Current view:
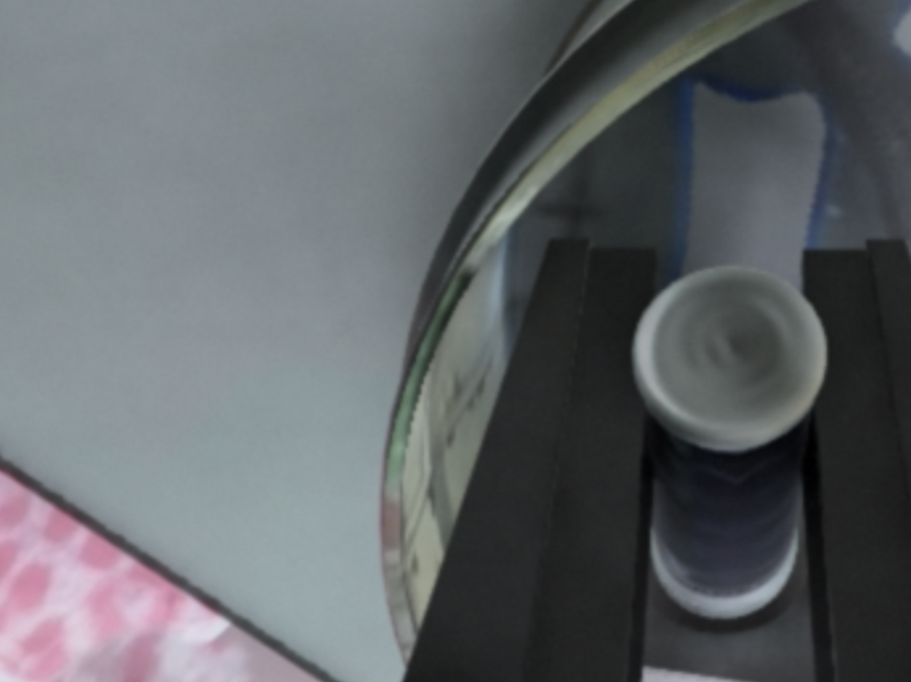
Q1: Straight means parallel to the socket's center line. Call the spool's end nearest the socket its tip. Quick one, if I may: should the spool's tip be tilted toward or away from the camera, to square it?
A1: Toward
